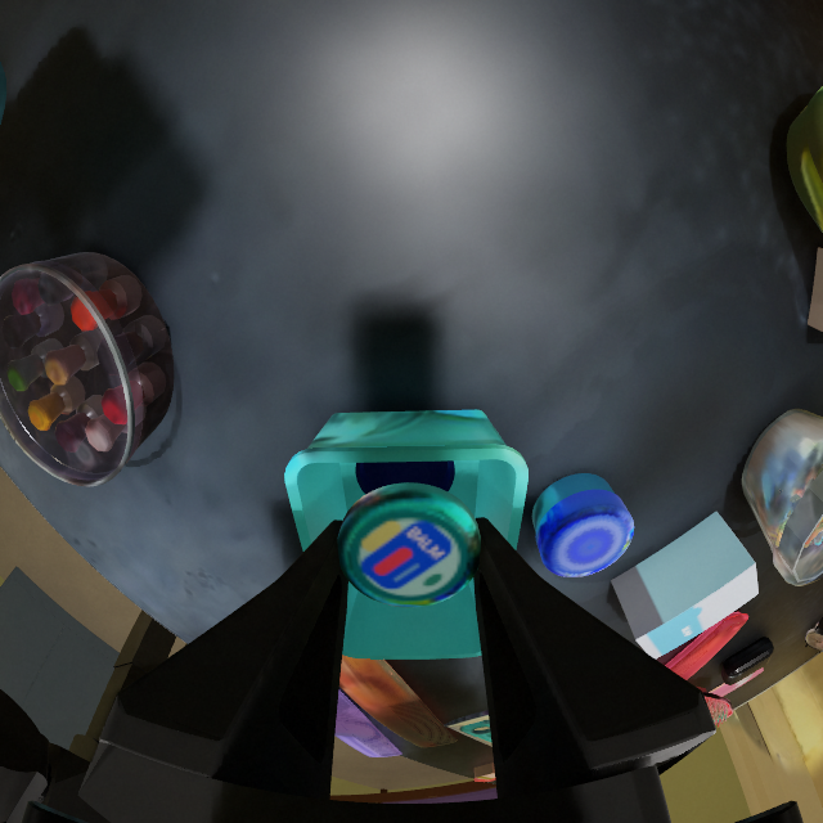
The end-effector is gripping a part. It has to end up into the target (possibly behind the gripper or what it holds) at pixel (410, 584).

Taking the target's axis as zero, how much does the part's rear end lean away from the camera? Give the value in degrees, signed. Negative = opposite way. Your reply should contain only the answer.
-9
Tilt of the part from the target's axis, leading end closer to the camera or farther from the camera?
farther
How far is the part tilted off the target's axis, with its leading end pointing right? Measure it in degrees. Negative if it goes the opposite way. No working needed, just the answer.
0
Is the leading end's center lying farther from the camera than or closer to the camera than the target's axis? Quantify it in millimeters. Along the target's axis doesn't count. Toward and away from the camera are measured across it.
34 mm closer
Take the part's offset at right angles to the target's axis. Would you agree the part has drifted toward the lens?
Yes
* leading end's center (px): (409, 544)
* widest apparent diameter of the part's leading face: 140 px
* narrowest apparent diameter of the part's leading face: 111 px
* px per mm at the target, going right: 3.0
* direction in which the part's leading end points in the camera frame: [0.00, -0.32, 0.95]
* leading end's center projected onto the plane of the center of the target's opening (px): (409, 508)
